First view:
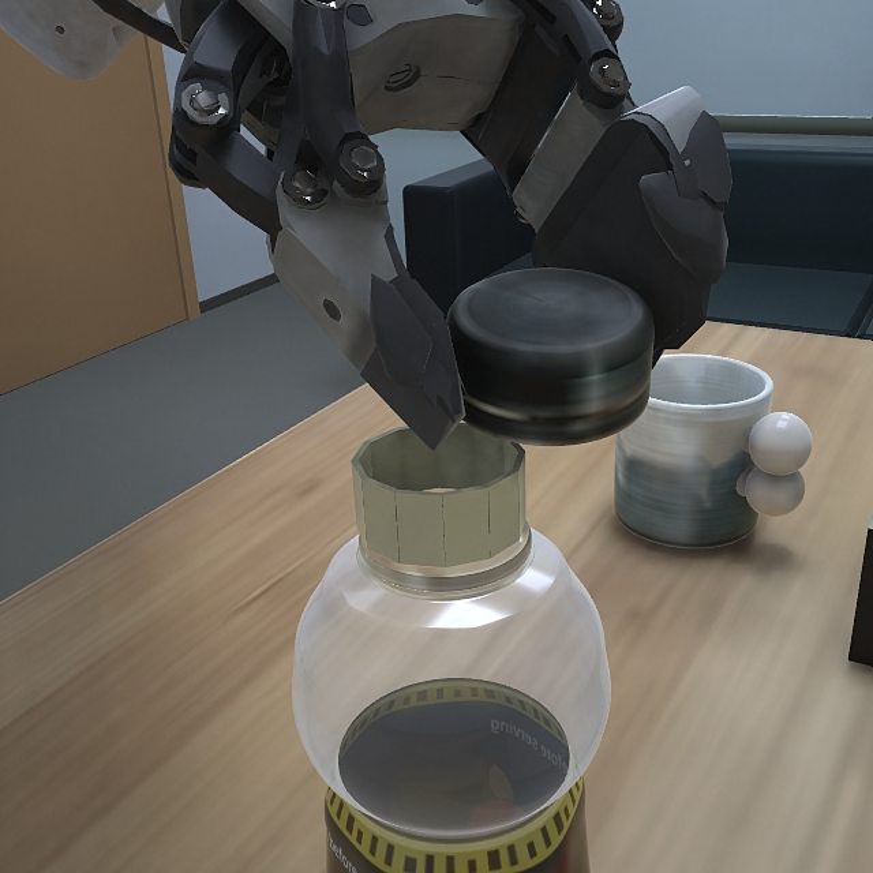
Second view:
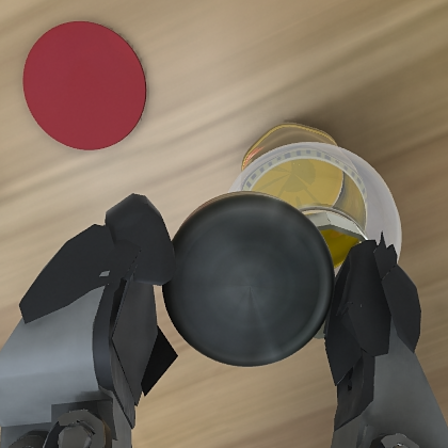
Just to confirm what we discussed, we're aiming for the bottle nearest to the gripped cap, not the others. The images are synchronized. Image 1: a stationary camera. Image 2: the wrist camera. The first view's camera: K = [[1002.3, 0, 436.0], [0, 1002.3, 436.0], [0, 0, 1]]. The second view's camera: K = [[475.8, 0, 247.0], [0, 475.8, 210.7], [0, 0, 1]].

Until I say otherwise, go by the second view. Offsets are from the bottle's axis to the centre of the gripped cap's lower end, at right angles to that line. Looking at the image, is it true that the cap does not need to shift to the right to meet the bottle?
No
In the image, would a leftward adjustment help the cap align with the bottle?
No
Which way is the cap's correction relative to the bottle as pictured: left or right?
Right
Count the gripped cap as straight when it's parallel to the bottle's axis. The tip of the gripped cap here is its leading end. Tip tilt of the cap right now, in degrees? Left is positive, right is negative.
+6°
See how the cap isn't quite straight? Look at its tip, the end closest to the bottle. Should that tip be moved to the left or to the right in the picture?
Right
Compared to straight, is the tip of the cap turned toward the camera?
No
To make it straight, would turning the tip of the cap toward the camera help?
Yes
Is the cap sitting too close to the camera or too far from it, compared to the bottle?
Too close
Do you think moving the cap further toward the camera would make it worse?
Yes
